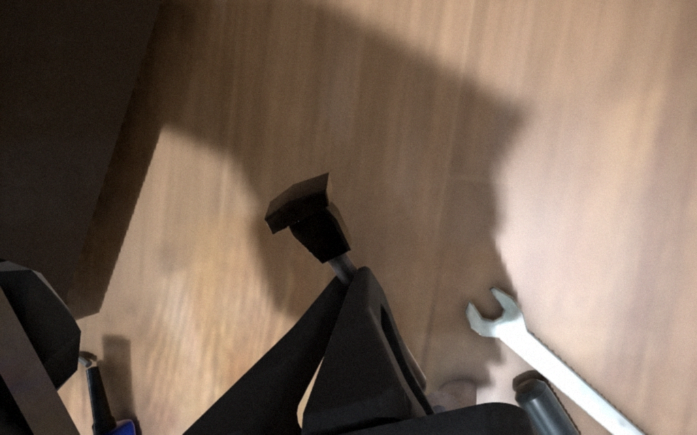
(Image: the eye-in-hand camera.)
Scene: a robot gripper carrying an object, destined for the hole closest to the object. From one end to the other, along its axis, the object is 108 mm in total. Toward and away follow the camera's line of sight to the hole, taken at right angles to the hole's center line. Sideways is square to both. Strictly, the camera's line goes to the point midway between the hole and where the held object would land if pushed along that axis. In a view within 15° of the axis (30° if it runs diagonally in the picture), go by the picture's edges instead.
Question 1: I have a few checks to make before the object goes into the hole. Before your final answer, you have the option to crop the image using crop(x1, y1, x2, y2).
crop(380, 335, 480, 435)
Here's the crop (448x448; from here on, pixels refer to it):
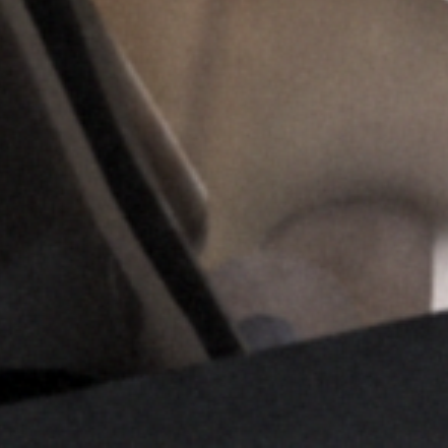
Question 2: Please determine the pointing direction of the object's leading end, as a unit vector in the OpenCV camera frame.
[0.45, 0.74, 0.50]
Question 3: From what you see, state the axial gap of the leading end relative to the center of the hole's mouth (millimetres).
16.8 mm
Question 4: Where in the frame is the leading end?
(194, 241)
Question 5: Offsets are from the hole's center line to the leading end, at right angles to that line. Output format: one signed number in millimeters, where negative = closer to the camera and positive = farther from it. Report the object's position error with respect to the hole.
2.2
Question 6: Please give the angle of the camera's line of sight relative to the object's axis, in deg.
37°
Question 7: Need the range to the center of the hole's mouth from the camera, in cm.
21.5 cm
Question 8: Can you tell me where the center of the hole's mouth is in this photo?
(257, 358)
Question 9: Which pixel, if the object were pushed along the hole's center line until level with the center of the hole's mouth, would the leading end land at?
(259, 330)
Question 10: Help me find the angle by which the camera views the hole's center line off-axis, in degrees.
33°
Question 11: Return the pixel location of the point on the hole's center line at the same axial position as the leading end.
(192, 270)
